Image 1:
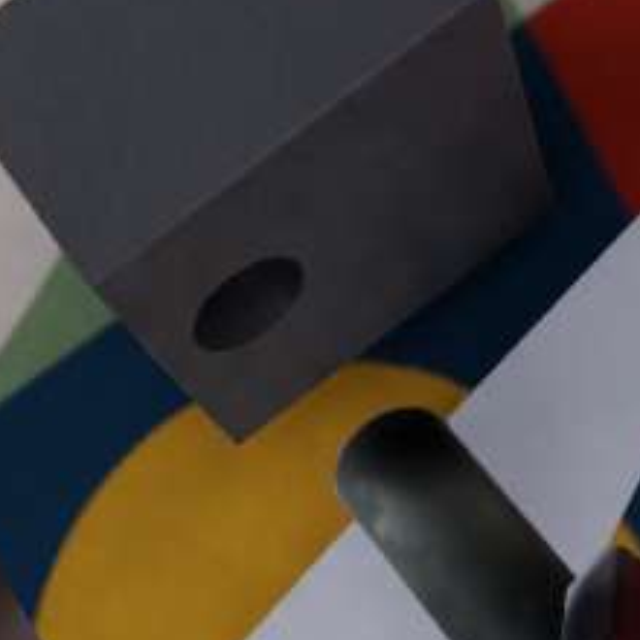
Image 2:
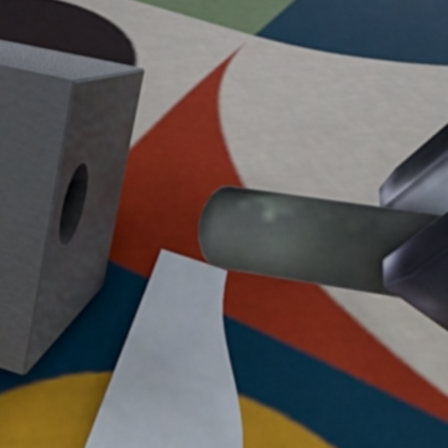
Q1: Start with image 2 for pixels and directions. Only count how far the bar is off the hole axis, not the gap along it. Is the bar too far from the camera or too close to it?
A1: Too far from the camera, by 1.5 mm.
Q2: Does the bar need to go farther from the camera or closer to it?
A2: Closer to the camera, by 1.5 mm.
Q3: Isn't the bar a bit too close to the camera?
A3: No
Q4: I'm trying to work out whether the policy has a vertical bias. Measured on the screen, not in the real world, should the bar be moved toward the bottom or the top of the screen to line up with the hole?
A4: Bottom
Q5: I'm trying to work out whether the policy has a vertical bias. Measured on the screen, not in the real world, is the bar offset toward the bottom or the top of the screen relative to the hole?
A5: Top
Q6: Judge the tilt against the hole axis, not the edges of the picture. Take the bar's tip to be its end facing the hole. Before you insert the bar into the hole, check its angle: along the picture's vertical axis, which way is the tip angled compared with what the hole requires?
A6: Down
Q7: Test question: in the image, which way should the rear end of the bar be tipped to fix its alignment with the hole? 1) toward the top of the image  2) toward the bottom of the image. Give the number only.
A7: 2
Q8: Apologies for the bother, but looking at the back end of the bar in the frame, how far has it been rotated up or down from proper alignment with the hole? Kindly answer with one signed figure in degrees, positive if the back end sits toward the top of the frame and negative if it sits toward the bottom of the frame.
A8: +5°
